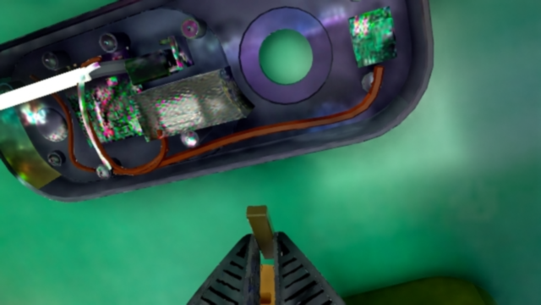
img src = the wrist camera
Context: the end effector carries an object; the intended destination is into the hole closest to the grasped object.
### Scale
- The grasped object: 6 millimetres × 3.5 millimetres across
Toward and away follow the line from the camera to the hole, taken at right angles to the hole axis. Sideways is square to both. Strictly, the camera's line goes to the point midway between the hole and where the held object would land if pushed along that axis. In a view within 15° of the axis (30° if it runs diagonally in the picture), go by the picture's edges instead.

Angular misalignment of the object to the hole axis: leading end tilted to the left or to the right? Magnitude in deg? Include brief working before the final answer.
Leading end at [272, 254]
30 mm back along its center line: [256, 210]
If it were straight, that would be at [255, 211]
The difference has a component of 1.6 px to the right
At about 3.54 px/mm, that's 1.6 / 3.54 = 0.5 mm
Its rear end leans asin(0.5 / 30) = 1° that way, so its leading end points to the left
Final answer: Left, 1 deg
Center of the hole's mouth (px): [262, 298]
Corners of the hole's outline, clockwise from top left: [254, 292], [271, 292], [270, 304], [253, 304]
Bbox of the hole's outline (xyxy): [253, 292, 271, 304]
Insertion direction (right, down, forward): [0.17, 0.64, 0.75]
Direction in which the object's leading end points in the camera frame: [0.16, 0.65, 0.74]
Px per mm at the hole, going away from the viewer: 2.6
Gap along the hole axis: 23.3 mm
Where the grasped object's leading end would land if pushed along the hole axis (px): [281, 278]
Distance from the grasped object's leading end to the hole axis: 10.6 mm
